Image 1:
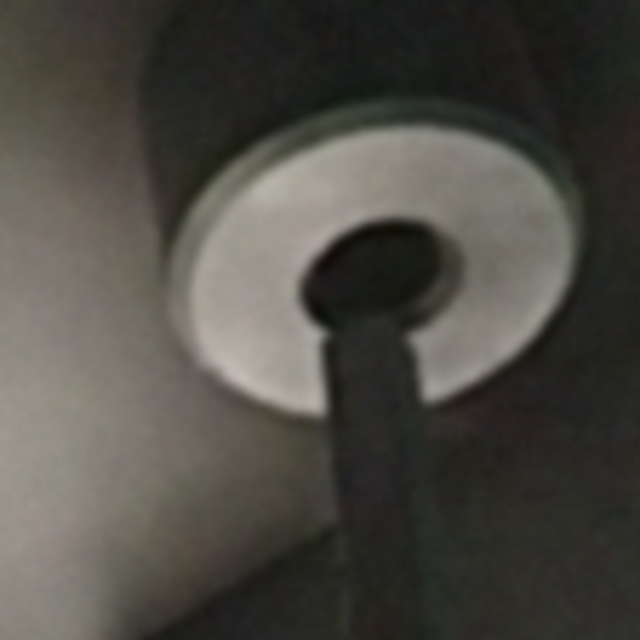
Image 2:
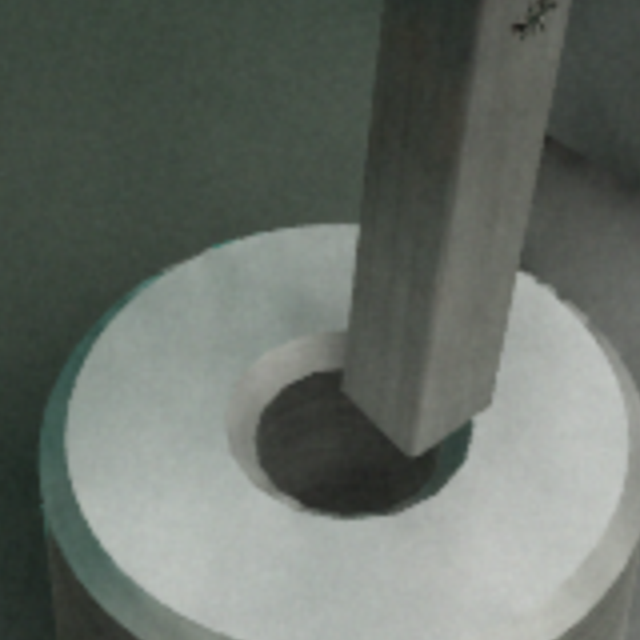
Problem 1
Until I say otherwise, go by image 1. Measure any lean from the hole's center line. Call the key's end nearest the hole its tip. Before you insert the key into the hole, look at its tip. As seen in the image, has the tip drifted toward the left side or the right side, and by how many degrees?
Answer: The right side, 6 degrees

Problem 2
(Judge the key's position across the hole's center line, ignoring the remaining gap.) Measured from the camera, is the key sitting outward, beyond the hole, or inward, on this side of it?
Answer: Outward

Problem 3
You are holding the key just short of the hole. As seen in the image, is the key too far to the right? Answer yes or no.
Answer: No

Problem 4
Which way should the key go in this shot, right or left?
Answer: It should go right.
